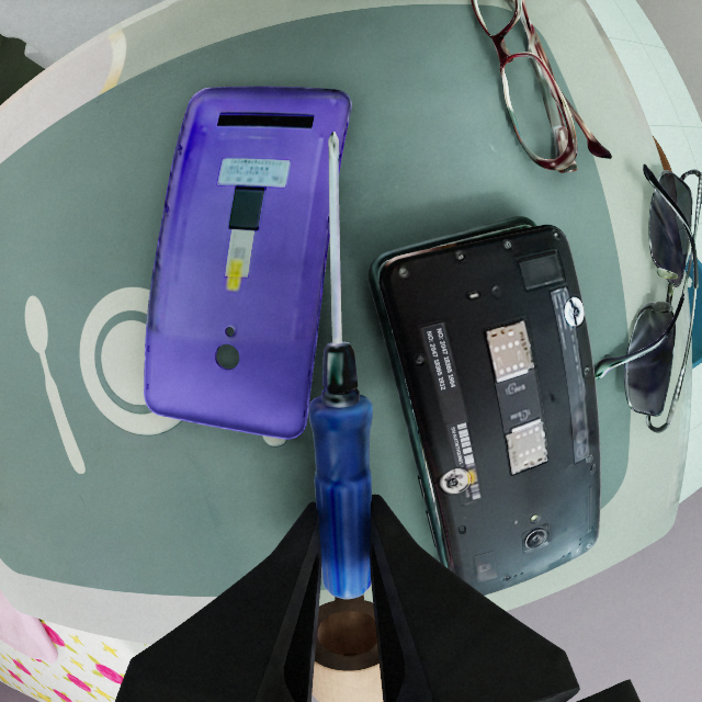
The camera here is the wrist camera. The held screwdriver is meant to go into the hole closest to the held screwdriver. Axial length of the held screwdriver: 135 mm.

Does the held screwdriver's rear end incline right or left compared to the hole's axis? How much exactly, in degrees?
0°
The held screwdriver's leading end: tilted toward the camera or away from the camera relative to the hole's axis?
Away
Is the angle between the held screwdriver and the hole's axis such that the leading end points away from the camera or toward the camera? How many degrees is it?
Away, 5°
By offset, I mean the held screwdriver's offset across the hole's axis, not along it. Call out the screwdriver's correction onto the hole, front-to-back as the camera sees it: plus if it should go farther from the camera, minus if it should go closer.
-12 mm
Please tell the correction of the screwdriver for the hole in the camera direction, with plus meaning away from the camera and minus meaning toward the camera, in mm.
-12 mm
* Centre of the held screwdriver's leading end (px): [347, 585]
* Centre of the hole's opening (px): [349, 632]
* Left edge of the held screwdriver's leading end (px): [326, 586]
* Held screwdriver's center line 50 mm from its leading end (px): [342, 466]
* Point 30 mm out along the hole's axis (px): [346, 572]
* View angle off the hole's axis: 37°
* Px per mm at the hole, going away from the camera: 2.2
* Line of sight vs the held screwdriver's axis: 40°
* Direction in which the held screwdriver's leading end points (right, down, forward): [0.02, 0.97, 0.23]
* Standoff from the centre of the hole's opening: 11 mm
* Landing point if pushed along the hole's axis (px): [348, 606]
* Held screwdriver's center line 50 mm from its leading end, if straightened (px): [342, 459]
